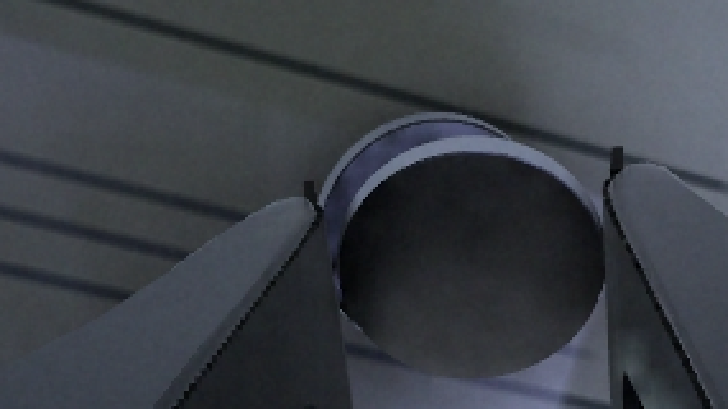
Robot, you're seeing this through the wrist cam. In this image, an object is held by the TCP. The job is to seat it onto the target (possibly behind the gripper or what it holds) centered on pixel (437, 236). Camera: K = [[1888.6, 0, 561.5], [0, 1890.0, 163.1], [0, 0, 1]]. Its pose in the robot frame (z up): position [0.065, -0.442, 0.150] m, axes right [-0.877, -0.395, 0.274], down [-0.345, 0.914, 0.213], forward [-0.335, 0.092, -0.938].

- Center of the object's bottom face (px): (471, 247)
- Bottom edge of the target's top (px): (439, 354)
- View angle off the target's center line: 19 degrees
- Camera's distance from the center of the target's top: 15.4 cm
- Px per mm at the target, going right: 12.1
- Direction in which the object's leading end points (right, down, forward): [-0.06, -0.47, 0.88]
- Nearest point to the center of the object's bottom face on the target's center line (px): (472, 277)
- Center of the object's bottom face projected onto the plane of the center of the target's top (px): (437, 208)
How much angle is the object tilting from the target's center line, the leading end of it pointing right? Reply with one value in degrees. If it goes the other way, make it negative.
12
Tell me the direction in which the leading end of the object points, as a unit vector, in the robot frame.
[-0.08, -0.33, -0.94]
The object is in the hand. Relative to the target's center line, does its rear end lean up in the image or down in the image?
Down
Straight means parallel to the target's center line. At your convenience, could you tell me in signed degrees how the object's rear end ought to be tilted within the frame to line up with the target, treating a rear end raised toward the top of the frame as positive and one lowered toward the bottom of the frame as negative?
+15°
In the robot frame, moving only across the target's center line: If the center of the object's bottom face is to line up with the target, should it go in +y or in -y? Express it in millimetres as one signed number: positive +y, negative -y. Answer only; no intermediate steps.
2
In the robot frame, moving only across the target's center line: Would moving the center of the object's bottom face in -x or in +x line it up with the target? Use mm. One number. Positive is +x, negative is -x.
-1
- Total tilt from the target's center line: 20 degrees
